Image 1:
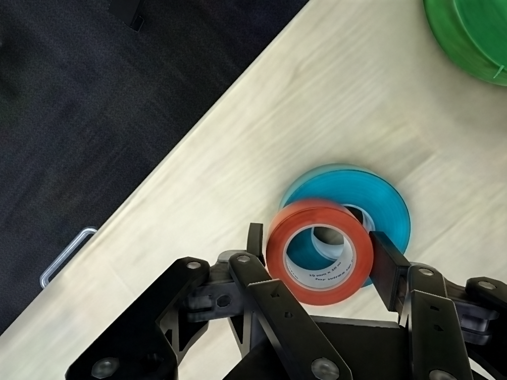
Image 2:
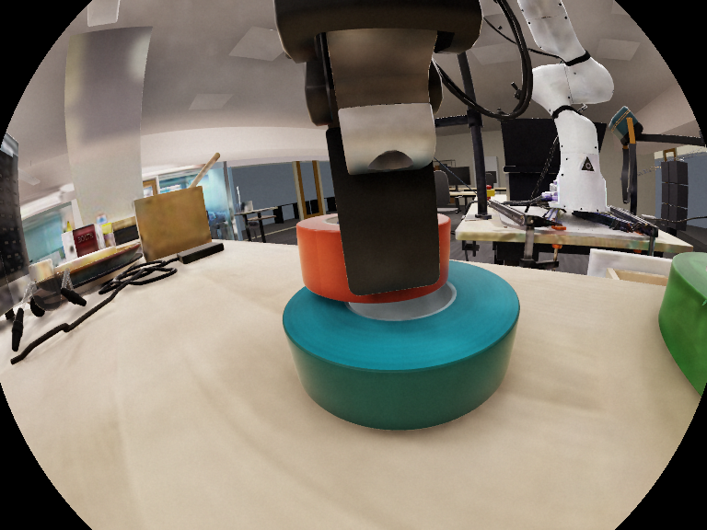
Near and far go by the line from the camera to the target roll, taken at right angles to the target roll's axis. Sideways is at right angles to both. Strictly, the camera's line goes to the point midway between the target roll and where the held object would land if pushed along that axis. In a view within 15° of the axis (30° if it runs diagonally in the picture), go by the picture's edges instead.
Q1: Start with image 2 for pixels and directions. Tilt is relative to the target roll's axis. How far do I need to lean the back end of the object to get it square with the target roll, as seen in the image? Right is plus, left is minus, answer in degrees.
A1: -3.7°

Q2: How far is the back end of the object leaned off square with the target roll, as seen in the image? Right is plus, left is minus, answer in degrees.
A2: 3.7°

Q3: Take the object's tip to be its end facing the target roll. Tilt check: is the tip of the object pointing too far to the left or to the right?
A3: left

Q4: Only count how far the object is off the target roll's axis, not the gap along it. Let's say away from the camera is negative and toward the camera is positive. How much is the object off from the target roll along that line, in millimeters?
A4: -14.9 mm

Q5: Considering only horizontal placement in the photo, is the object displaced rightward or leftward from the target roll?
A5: It's displaced leftward.

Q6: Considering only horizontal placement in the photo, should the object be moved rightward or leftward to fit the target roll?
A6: It should be moved rightward.
